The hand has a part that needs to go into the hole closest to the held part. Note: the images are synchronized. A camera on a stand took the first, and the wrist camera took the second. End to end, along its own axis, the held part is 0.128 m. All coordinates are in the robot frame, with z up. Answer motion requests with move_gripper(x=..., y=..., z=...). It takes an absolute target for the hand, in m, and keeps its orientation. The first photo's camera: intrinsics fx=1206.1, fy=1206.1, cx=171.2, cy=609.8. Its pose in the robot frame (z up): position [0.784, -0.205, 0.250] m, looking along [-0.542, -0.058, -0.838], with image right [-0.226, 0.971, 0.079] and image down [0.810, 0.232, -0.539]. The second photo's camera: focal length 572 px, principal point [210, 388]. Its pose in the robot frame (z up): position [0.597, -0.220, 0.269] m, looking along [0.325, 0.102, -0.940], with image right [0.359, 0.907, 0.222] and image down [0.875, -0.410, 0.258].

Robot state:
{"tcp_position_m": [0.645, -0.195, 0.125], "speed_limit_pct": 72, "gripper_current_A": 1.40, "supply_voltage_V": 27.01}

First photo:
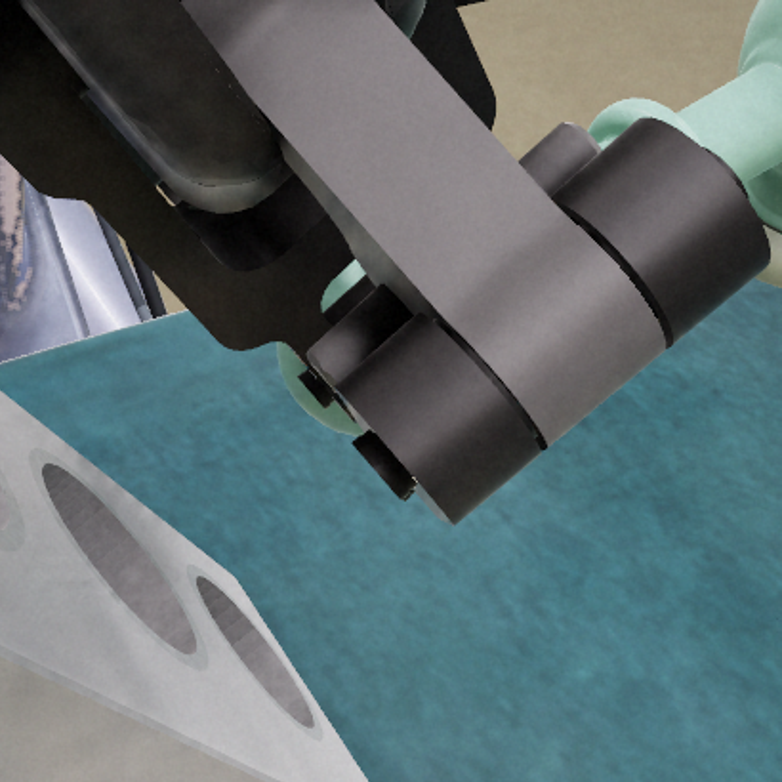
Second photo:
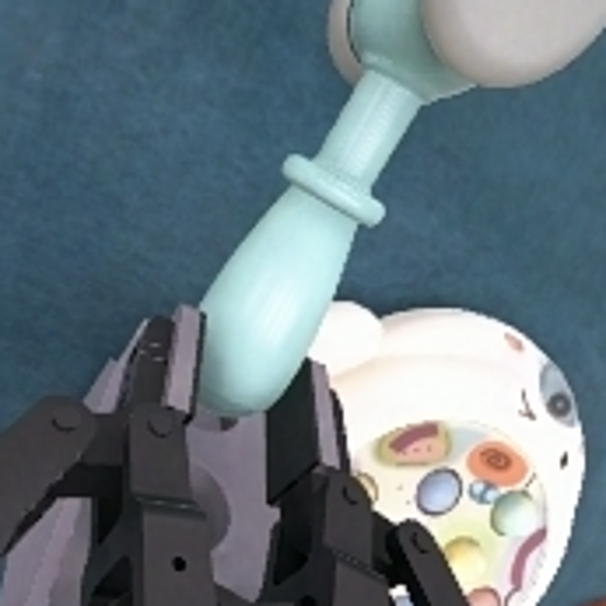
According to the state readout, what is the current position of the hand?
[0.645, -0.195, 0.125]
